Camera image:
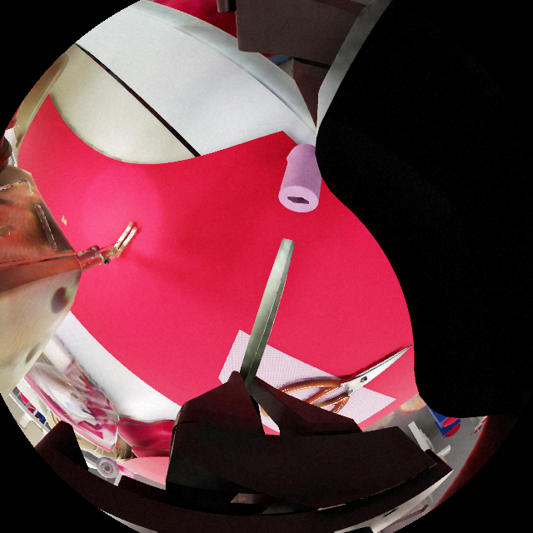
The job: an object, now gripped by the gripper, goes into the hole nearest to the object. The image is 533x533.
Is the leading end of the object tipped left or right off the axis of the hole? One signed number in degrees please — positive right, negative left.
4

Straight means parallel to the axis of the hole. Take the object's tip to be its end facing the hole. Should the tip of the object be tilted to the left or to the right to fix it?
The tip should be tilted to the left.

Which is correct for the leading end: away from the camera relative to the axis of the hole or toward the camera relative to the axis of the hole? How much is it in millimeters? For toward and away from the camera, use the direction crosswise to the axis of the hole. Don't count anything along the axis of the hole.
Away, 5.0 mm

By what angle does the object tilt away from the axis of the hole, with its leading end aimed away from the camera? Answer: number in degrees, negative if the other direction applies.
-15
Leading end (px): [289, 239]
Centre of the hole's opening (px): [298, 200]
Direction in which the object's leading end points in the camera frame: [0.29, -0.95, 0.07]
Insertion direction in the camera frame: [0.24, -0.91, 0.33]

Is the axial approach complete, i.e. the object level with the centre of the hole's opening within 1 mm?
No
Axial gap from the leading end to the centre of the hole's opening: 23.7 mm
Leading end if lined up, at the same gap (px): [290, 235]
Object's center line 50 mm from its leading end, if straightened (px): [266, 334]
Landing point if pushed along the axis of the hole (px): [296, 205]
